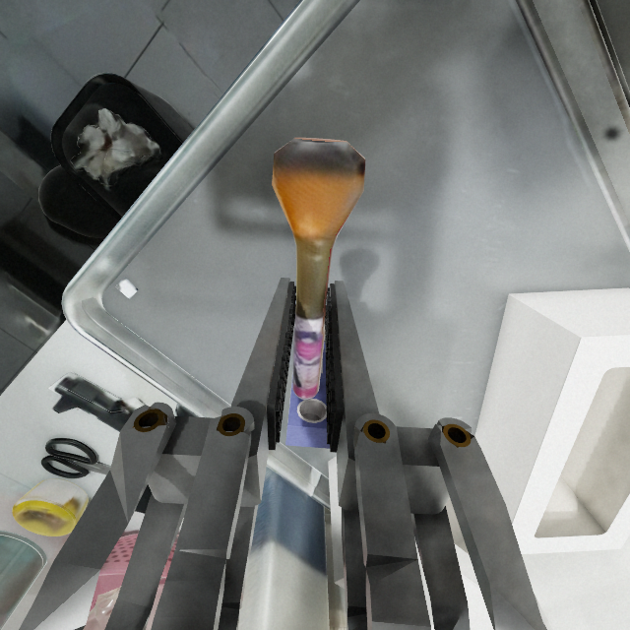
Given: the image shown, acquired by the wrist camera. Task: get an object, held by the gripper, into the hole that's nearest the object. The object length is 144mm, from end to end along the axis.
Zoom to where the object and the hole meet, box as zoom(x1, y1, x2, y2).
zoom(260, 300, 400, 440)
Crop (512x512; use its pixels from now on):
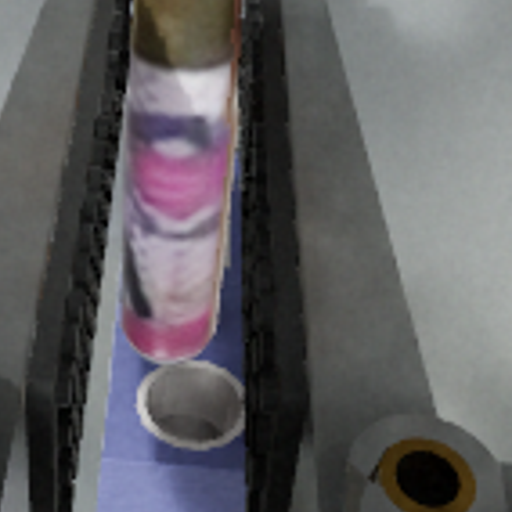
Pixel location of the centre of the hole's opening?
(193, 403)
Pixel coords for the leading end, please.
(167, 336)
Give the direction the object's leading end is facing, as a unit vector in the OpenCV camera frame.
[-0.06, 0.73, 0.68]
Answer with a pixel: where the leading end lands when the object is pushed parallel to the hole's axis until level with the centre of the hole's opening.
(155, 412)
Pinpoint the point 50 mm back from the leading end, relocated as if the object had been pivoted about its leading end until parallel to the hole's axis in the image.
(199, 142)
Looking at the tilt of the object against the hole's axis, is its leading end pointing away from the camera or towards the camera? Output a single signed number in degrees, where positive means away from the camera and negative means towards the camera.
1.2
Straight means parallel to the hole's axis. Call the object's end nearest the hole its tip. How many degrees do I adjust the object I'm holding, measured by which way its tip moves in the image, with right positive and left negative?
-3.2°
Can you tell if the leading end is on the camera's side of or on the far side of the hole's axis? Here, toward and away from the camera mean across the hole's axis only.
Camera's side
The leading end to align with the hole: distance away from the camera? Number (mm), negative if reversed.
3.4
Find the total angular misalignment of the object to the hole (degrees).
3.4°
